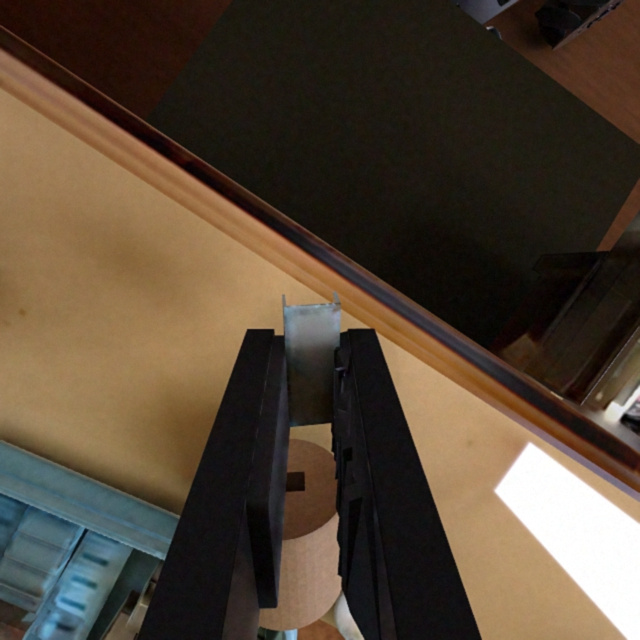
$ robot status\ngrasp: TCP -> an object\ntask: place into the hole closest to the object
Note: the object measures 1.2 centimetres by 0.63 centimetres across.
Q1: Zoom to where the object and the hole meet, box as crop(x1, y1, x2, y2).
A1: crop(180, 250, 500, 570)
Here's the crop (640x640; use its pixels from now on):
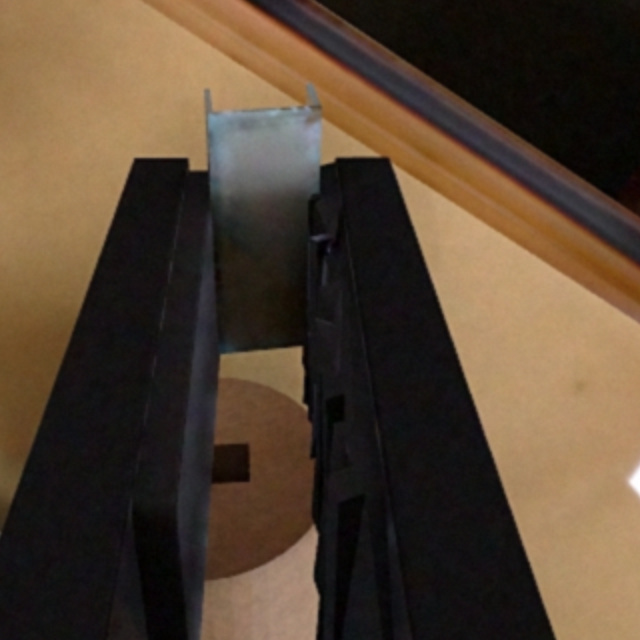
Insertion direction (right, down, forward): [0.01, 0.91, 0.41]
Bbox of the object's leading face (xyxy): [215, 311, 314, 354]
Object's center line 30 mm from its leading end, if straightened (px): (259, 114)
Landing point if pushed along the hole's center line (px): (266, 474)
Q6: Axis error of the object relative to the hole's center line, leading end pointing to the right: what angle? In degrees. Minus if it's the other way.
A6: -0.1
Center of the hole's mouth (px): (204, 464)
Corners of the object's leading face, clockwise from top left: (215, 320), (306, 311), (314, 345), (218, 354)
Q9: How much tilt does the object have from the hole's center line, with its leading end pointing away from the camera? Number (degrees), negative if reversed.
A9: 4.2
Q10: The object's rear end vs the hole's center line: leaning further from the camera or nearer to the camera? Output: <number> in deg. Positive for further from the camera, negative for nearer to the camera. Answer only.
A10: -4.2
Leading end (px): (263, 332)
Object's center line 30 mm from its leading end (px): (261, 122)
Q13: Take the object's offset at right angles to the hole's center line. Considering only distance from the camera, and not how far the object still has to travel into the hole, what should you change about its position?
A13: Move it farther from the camera
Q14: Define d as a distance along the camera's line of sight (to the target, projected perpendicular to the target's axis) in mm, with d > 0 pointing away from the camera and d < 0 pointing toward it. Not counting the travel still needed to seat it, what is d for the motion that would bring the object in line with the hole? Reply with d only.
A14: 2.7
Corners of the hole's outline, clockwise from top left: (161, 447), (248, 443), (250, 481), (157, 487)
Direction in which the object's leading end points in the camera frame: [0.00, 0.88, 0.48]
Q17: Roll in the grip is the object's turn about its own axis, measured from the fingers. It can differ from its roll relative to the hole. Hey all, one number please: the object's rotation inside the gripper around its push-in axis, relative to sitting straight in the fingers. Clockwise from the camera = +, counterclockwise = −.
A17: -7.0°
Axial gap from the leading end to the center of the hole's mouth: 2.46 cm
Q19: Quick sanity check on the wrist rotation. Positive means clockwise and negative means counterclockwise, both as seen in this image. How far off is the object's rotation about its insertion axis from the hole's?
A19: -4.1°
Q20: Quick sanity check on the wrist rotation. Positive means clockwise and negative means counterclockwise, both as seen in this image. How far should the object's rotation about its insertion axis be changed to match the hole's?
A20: 4.1°
